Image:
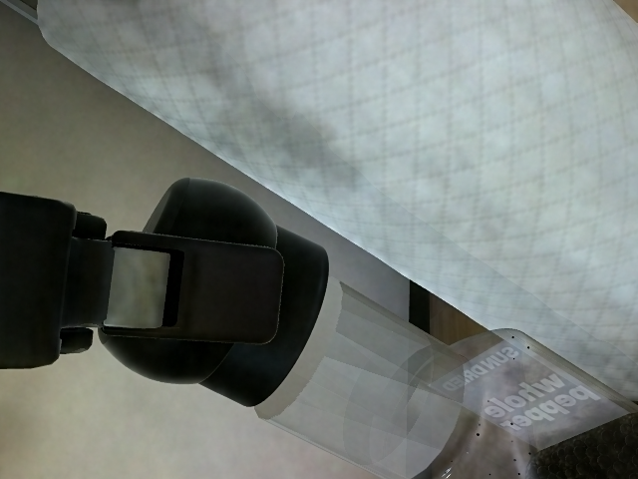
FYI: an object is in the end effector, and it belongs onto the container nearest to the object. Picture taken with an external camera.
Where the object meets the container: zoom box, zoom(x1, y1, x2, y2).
zoom(130, 219, 390, 479)
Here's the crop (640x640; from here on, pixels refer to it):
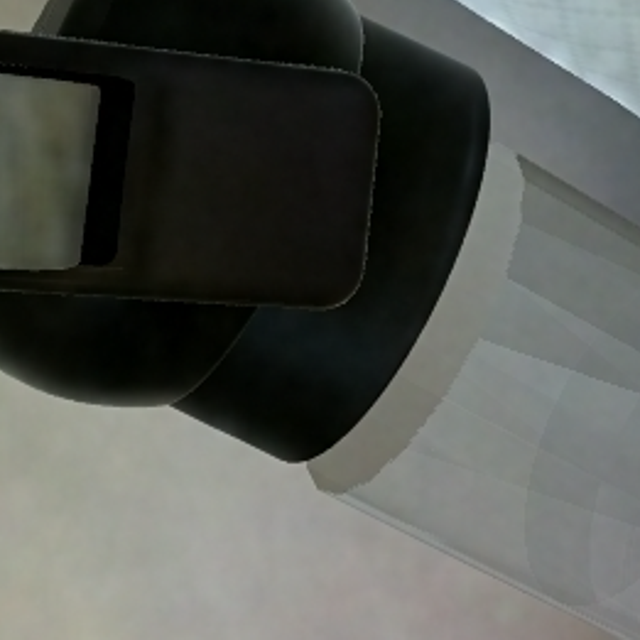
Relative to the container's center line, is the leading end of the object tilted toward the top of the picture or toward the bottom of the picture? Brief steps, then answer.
Leading end at [374, 257]
30 mm back along its center line: [130, 141]
If it were straight, that would be at [137, 125]
The difference has a component of 17.0 px toward the bottom of the picture
At about 9.59 px/mm, that's 17.0 / 9.59 = 1.8 mm
Its rear end leans asin(1.8 / 30) = 3° that way, so its leading end points toward the top of the picture
So: Up
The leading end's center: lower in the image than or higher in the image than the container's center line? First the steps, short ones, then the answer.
Leading end at [374, 257], container at [409, 311]
Gap along the axis ≈ 4.9 mm
Pushed straight on, it lands at [410, 277]
Its miss has a component of 30.6 px toward the top of the picture
Scale that way ≈ 9.15 px/mm
Offset = 30.6 / 9.15 = 3.3 mm
So: Higher
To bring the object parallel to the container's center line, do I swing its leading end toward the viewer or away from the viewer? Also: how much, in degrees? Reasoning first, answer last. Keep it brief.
If it were straight, the object would be seen about 72° from end-on
It's seen about 71° from end-on
Its rear end leans 72 - 71 = 1° toward the viewer, so its leading end points away from the viewer
So: 1° toward
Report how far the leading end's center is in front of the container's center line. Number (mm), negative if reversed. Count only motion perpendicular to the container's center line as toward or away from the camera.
-4.9
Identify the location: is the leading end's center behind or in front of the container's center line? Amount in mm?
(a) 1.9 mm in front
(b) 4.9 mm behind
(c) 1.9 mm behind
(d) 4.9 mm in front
b
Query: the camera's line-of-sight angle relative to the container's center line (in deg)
70
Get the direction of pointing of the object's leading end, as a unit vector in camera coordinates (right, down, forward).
[0.84, 0.45, 0.31]
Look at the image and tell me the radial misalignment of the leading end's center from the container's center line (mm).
6.0
